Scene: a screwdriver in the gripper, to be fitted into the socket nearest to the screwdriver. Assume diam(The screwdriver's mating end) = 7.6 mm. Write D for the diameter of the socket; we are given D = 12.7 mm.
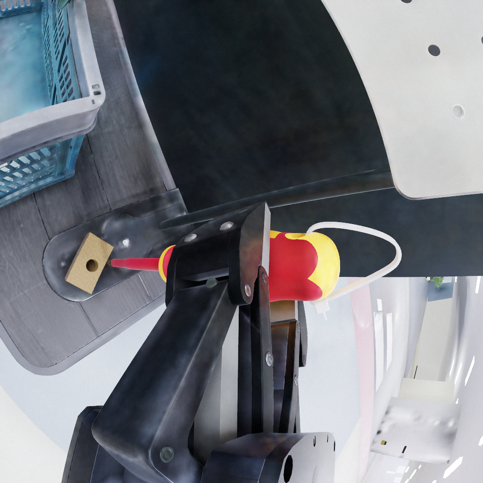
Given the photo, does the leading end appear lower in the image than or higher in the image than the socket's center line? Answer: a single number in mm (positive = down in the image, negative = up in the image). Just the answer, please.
-3.5
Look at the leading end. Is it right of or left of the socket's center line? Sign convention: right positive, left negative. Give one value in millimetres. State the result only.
+15.5
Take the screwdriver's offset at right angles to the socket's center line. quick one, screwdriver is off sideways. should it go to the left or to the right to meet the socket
to the left
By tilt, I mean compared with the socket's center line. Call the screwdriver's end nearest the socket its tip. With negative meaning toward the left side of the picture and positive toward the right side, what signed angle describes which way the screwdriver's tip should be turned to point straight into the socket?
+10°
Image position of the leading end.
(107, 262)
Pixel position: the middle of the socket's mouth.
(92, 265)
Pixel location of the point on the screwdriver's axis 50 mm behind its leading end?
(130, 264)
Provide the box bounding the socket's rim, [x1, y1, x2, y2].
[86, 259, 98, 272]
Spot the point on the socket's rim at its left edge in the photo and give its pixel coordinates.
(85, 265)
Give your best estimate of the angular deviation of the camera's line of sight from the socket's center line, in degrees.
9°
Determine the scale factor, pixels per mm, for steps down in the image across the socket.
1.0
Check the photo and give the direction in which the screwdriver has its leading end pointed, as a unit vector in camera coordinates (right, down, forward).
[-0.81, 0.05, 0.58]
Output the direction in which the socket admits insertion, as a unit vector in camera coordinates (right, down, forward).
[-0.70, 0.06, 0.72]
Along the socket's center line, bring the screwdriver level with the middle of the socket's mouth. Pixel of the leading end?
(106, 262)
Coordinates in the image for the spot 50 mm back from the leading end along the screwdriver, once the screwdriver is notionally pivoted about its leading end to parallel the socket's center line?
(121, 263)
